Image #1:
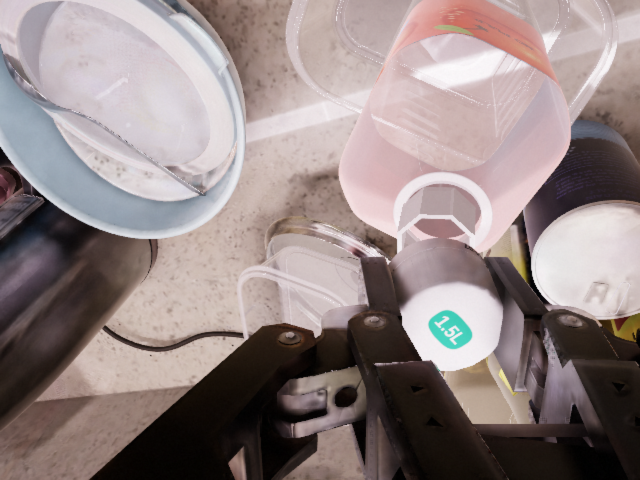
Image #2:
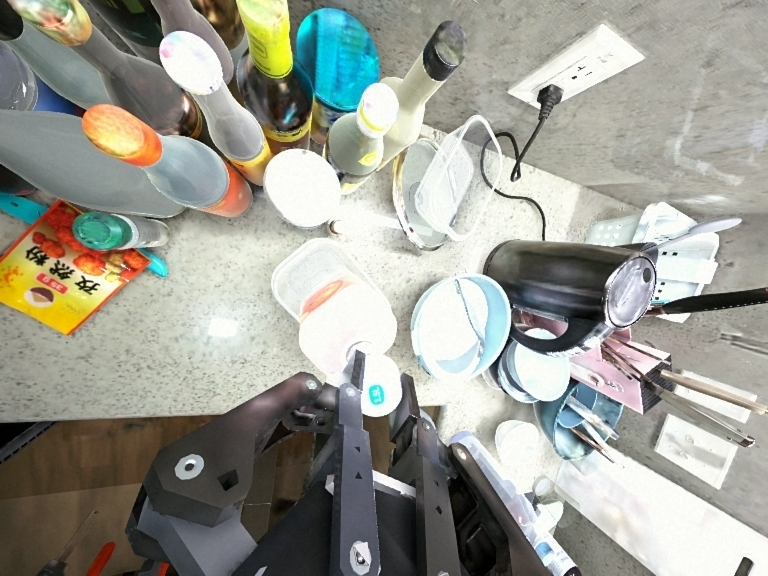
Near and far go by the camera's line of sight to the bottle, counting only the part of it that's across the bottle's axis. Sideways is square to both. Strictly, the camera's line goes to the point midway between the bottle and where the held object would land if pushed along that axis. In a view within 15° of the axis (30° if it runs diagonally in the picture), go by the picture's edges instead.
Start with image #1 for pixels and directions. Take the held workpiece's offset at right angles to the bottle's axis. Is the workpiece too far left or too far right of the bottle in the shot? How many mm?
Right, 1 mm

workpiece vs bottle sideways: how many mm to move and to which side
1 mm, left

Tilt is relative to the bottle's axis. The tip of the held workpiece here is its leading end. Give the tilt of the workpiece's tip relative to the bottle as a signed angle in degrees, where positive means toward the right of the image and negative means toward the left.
-13.1°

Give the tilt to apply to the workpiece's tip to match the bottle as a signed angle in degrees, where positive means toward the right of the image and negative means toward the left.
+13.1°

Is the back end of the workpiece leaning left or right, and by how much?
Right, 13.1°

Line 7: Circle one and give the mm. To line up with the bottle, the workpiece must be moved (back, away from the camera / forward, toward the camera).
Forward, toward the camera, 3 mm

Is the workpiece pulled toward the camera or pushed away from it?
pushed

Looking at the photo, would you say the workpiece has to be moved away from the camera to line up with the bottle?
No

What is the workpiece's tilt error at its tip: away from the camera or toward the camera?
The tip is off by 5.1° away from the camera.

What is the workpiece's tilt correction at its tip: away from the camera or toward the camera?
The tip needs 5.1° toward the camera.

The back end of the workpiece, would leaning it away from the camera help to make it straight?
Yes
